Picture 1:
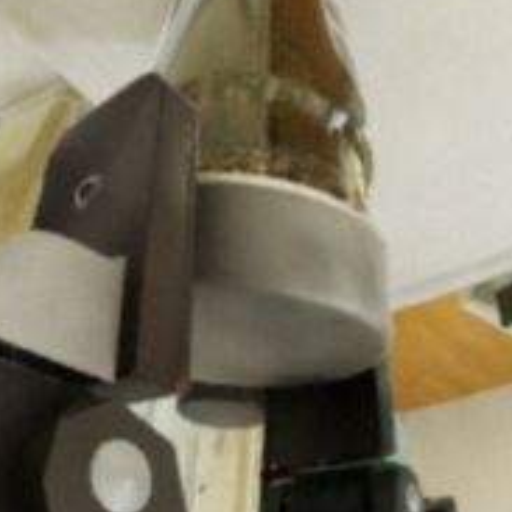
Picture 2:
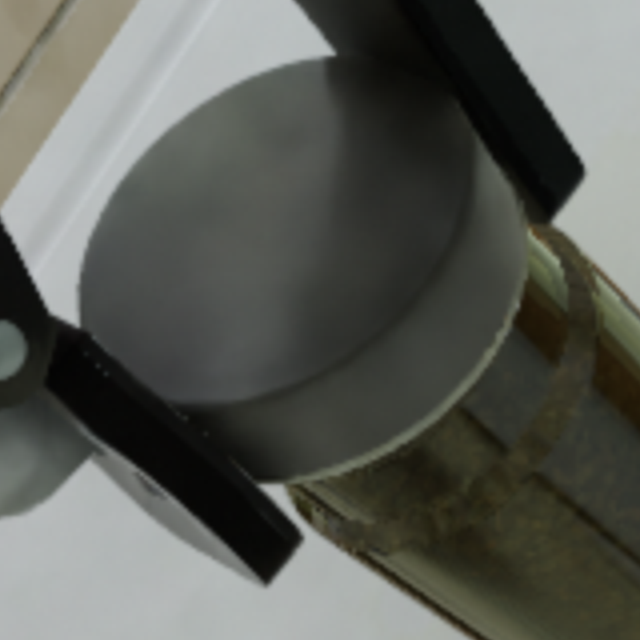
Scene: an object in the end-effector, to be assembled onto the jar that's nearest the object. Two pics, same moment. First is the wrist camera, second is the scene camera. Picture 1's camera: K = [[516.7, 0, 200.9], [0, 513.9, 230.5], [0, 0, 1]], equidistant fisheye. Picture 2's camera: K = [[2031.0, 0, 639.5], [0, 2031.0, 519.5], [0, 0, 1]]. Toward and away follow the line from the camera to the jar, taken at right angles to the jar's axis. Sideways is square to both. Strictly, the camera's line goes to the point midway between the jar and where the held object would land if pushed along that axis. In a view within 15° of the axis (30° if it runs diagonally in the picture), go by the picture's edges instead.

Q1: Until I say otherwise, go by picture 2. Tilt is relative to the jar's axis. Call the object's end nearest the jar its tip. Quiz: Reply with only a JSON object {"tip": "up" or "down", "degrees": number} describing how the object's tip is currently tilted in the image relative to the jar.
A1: {"tip": "down", "degrees": 8}
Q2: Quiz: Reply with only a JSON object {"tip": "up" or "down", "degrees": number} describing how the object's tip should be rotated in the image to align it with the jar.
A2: {"tip": "up", "degrees": 8}
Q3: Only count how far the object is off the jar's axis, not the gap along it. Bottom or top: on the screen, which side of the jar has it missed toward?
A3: bottom
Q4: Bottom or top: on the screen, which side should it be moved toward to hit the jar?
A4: top
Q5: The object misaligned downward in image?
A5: Yes
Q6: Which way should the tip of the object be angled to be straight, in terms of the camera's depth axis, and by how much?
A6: Toward the camera, 5°
